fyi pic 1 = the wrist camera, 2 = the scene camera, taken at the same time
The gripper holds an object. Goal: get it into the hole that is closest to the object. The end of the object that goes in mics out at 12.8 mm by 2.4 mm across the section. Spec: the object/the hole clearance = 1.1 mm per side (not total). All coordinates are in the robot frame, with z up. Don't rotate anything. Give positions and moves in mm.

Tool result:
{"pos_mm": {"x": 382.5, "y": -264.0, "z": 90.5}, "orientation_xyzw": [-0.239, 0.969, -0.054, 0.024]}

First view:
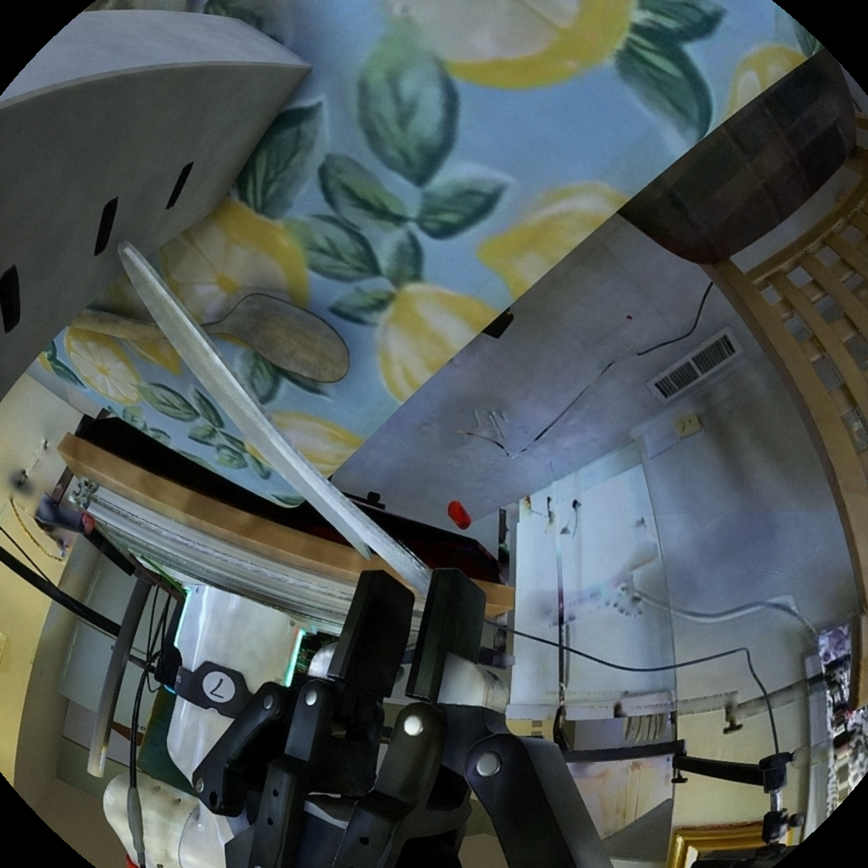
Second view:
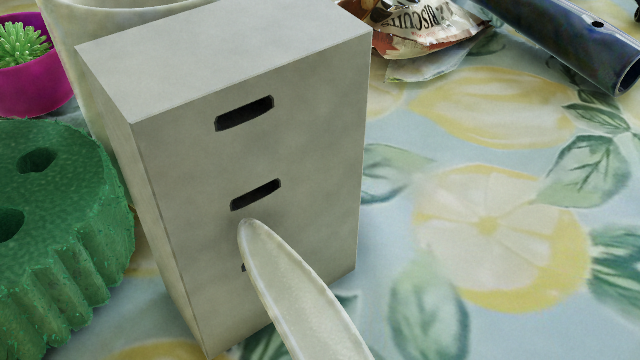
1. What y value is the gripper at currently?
-264.0

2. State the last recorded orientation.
[-0.239, 0.969, -0.054, 0.024]
